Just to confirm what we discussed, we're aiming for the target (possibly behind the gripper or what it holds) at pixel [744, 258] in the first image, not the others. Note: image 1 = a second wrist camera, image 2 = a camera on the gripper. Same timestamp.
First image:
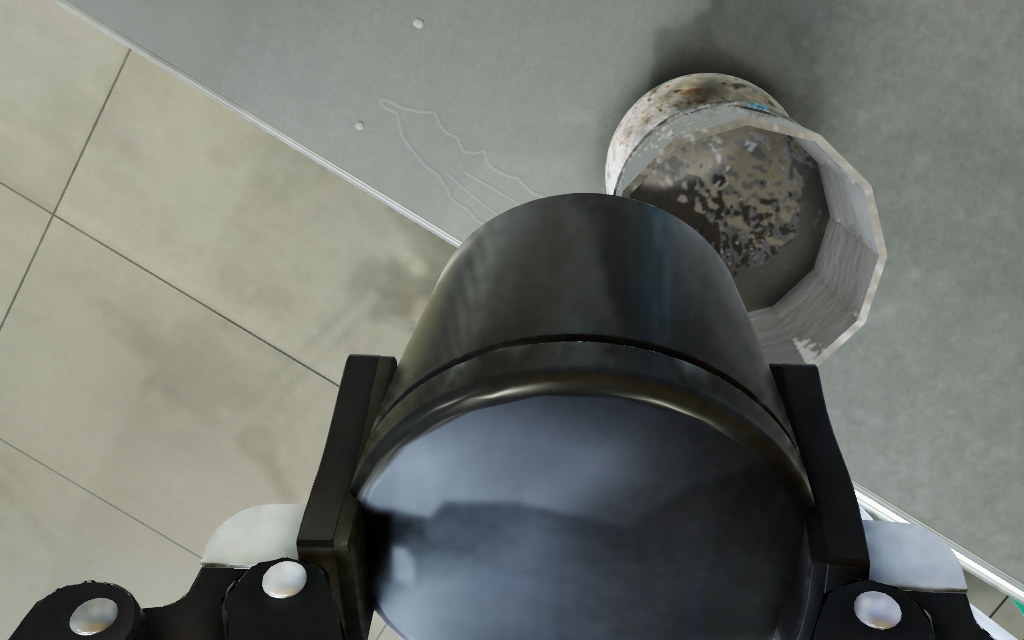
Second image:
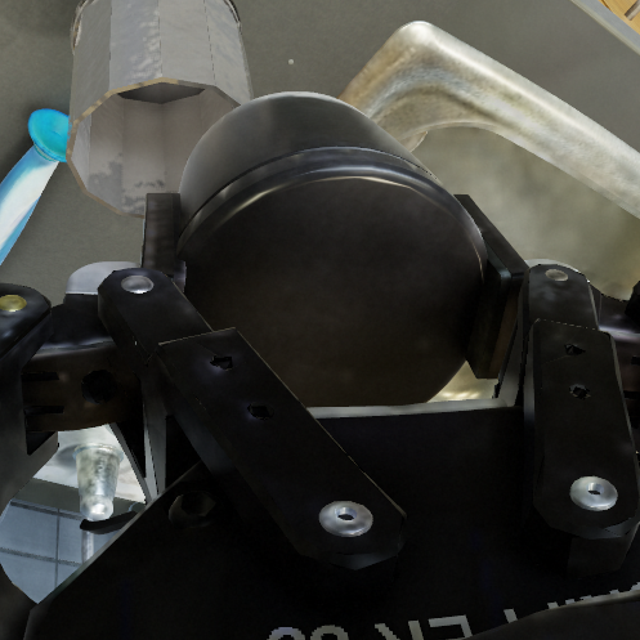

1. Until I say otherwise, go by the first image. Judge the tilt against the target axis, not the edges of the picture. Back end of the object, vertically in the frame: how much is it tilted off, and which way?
21°, down

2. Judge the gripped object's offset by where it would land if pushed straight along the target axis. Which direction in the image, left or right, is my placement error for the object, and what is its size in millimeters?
Left, 27.6 mm

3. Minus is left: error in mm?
-27.6 mm
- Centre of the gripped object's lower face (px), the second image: (290,195)
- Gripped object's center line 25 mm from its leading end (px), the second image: (306,248)
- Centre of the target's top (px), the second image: (164,155)
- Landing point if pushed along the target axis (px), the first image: (590,295)
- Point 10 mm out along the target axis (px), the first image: (750,269)

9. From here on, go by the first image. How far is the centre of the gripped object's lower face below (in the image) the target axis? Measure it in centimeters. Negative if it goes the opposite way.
+0.75

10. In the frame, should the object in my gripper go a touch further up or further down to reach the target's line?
up
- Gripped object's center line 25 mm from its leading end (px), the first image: (583,425)
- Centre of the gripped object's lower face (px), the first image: (584,325)
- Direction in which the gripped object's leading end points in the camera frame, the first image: [0.06, -0.58, 0.82]

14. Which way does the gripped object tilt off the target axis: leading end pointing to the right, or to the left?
Left

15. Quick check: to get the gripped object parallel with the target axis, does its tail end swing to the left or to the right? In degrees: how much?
Left, 2°
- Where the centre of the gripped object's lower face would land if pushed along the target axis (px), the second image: (276,130)
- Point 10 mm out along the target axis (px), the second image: (166,183)

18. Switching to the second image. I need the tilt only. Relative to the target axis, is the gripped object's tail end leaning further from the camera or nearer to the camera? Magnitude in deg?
Nearer, 21°

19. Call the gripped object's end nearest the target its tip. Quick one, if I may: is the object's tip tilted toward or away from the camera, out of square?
Away
